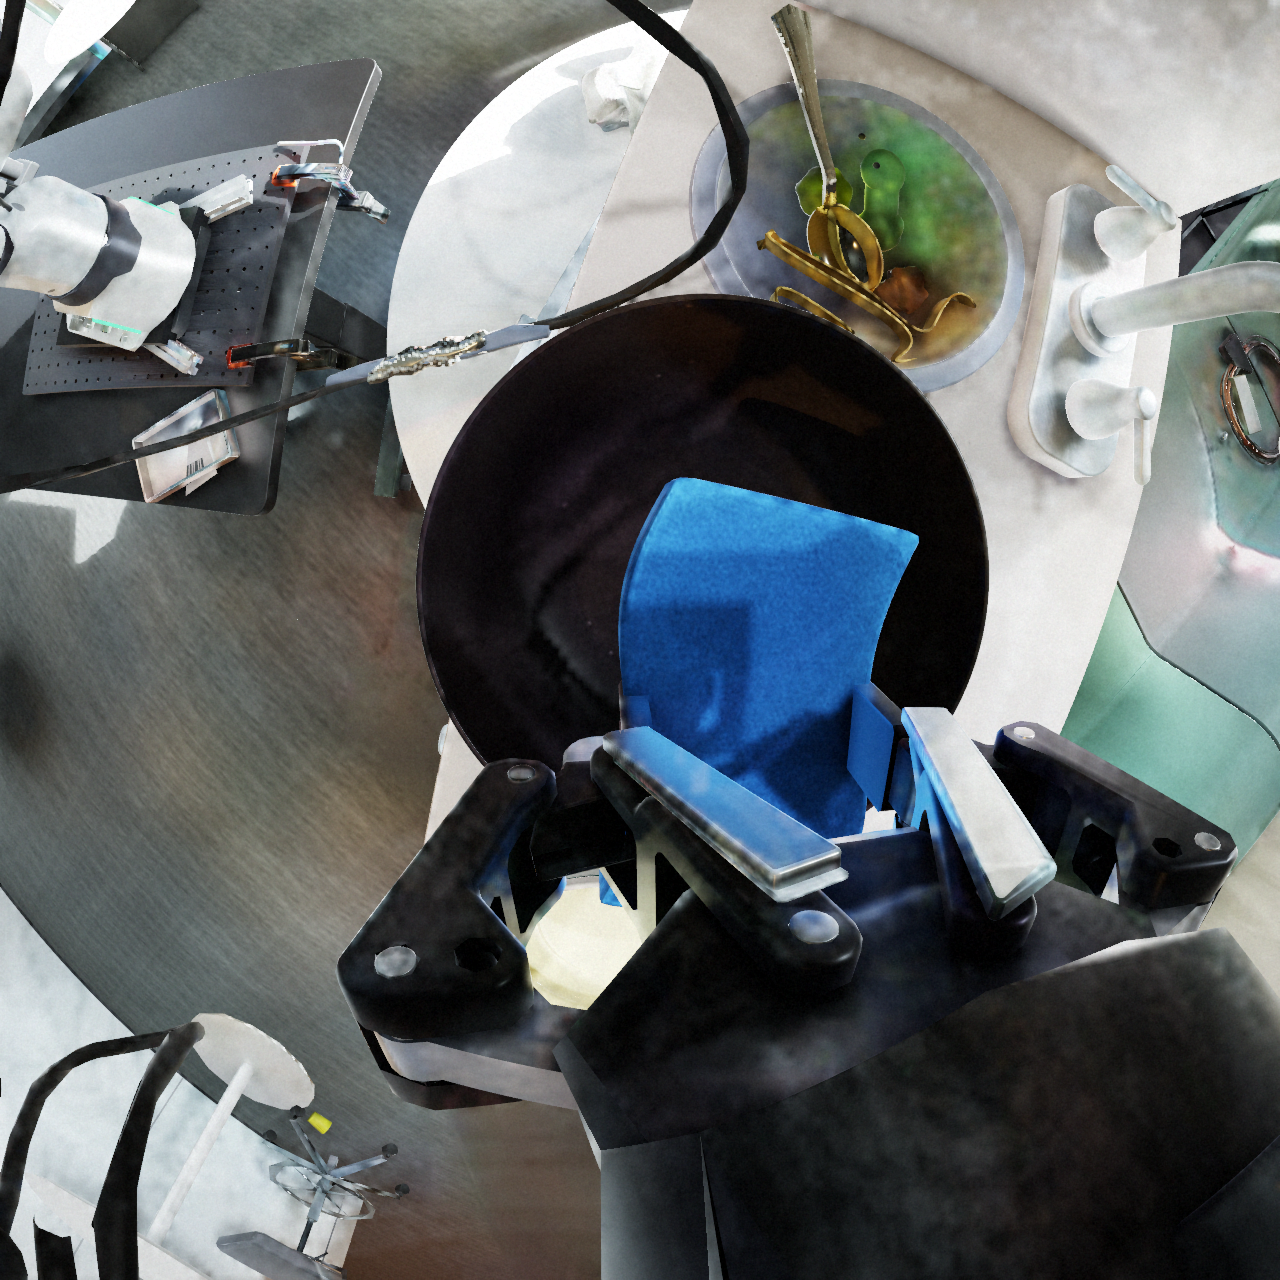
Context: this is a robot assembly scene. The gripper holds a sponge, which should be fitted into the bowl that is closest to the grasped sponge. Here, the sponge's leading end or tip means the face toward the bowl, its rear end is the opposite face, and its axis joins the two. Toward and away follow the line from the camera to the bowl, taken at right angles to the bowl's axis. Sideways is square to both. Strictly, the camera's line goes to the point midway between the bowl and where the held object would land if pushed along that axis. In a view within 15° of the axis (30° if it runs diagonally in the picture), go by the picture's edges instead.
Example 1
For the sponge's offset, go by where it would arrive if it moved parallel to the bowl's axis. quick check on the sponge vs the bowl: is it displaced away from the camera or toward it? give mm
away from the camera, 26 mm
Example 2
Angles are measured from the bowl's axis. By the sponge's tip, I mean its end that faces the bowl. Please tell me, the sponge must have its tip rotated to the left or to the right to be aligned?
To the right.
